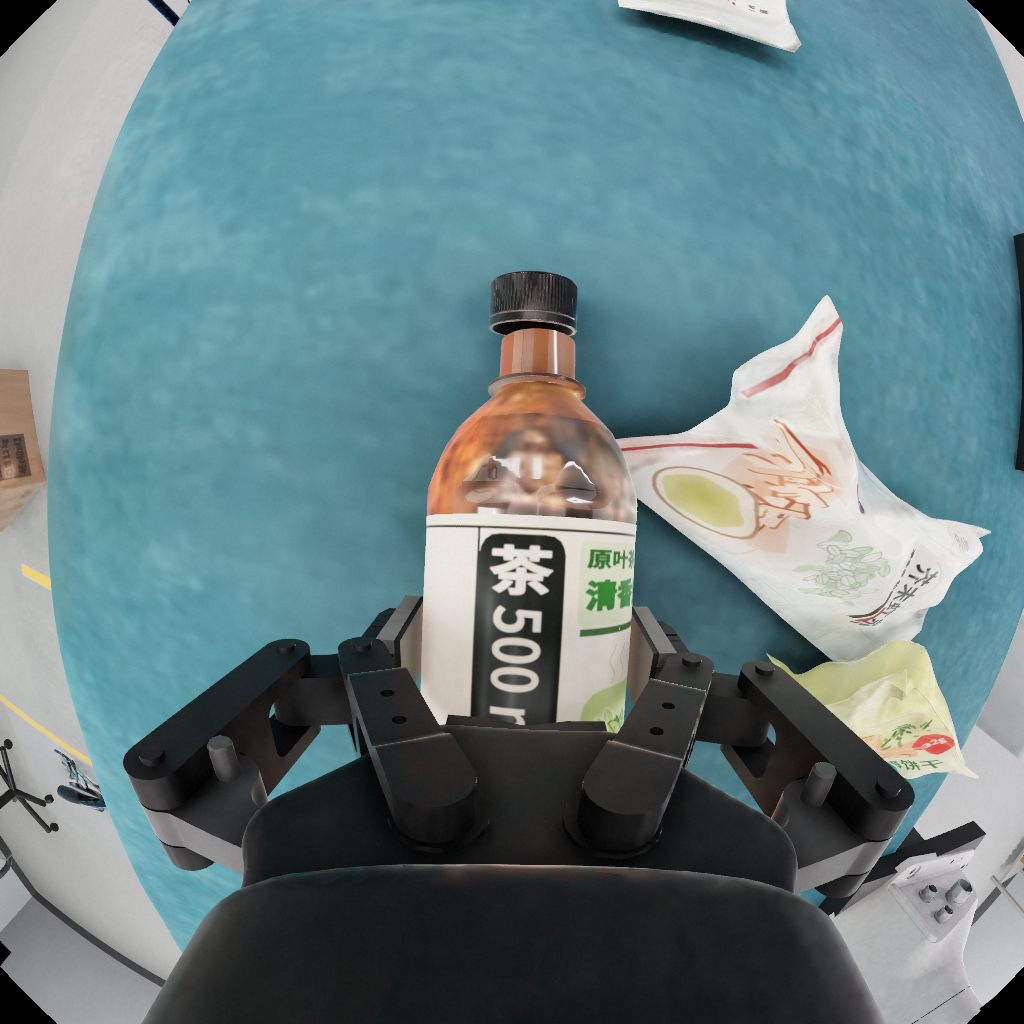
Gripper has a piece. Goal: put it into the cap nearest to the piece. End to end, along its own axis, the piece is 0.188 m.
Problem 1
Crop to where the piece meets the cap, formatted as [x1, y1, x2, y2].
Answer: [390, 220, 800, 630]
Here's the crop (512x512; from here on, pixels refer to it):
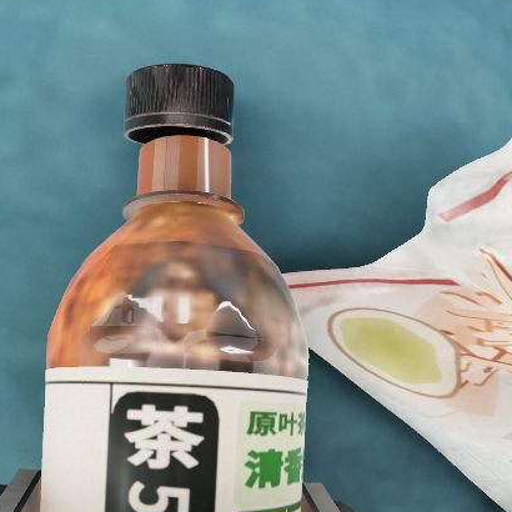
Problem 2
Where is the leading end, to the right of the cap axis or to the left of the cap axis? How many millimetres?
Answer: 2.2 mm right
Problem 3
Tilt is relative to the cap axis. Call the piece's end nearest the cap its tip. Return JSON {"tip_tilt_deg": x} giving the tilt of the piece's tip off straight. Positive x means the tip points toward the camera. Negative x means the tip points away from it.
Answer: {"tip_tilt_deg": -14}
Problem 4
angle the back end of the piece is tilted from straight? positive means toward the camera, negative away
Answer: +14°
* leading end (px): (185, 155)
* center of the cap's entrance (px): (178, 137)
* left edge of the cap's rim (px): (127, 136)
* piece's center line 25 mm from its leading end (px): (182, 242)
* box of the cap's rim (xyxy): [128, 126, 228, 147]
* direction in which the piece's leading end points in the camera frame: [0.05, -1.00, 0.07]
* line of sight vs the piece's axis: 65 degrees
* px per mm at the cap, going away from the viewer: 0.8
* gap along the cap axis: 4.8 mm
